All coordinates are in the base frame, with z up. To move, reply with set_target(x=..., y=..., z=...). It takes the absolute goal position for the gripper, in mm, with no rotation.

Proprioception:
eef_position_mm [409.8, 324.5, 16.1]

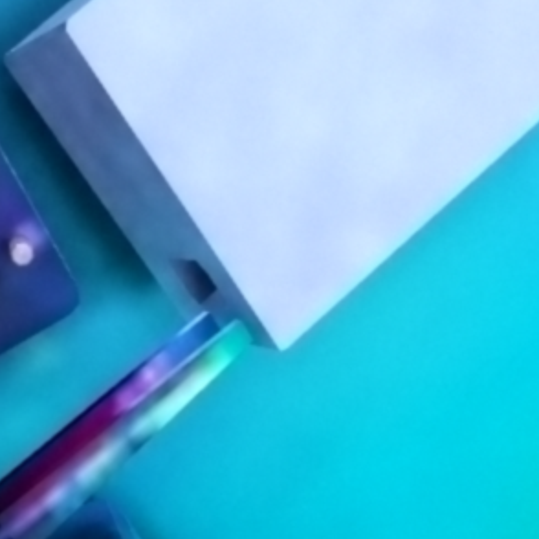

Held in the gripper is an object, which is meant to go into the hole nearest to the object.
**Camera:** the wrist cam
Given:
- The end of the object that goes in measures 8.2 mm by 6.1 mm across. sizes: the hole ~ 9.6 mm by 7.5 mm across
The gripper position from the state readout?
[409.8, 324.5, 16.1]
